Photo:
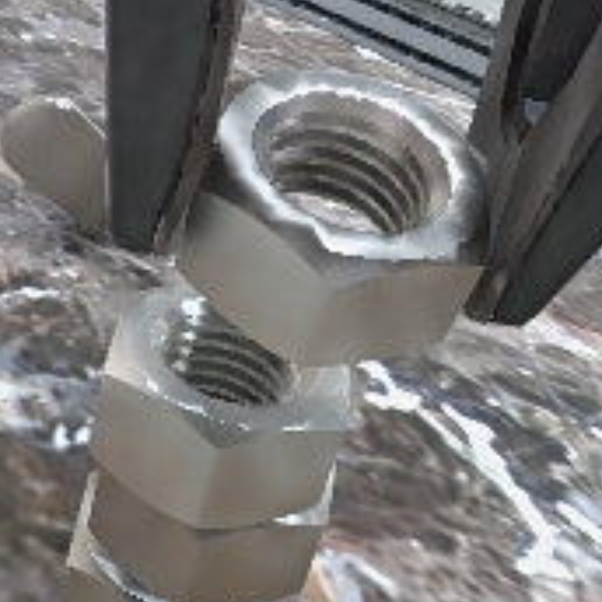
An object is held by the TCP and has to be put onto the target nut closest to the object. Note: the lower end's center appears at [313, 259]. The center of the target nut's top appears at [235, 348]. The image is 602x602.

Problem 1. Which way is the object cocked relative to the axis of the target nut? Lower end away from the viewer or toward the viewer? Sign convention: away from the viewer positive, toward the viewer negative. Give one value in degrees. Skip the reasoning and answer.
15
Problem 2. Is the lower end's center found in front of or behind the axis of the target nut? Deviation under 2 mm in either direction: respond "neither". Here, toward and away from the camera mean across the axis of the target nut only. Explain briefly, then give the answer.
Lower end at [313, 259], target nut at [235, 348]
Gap along the axis ≈ 14.5 mm
Pushed straight on, it lands at [274, 384]
Its miss has a component of 22.3 px toward the viewer
Scale that way ≈ 6.11 px/mm
Offset = 22.3 / 6.11 = 3.6 mm
Final answer: in front
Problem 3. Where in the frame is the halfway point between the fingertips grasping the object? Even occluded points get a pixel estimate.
[325, 235]
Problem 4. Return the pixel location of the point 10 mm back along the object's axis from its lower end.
[345, 178]
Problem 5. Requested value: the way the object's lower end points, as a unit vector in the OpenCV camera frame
[-0.21, 0.71, 0.68]
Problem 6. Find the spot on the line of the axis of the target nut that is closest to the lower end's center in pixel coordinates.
[270, 225]
